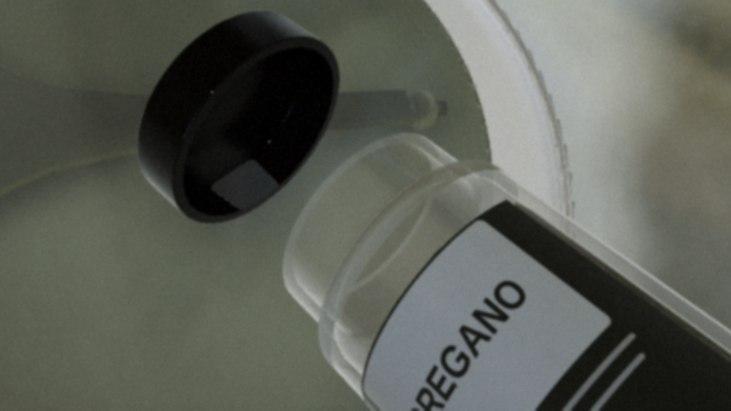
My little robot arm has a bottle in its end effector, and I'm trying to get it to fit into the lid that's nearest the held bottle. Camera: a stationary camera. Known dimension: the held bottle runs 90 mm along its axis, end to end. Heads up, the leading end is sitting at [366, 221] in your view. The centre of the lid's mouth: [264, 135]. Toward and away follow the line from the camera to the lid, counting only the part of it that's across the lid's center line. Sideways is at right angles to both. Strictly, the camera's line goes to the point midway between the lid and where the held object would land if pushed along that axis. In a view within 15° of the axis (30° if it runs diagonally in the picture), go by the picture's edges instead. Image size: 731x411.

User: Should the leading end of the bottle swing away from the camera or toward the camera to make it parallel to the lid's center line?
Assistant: toward
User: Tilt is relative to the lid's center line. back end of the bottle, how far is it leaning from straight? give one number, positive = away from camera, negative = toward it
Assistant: -9.6°
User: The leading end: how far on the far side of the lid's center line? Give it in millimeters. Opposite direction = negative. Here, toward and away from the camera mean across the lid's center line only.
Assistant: -3.3
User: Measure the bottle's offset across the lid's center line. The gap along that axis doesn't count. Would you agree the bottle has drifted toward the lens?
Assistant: Yes
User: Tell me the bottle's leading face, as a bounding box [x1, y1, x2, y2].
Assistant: [282, 133, 439, 303]
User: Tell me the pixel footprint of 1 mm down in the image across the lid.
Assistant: 4.9
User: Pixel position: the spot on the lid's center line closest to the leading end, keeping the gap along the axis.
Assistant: [374, 221]
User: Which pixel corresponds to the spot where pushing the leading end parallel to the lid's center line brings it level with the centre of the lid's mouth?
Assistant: [254, 132]
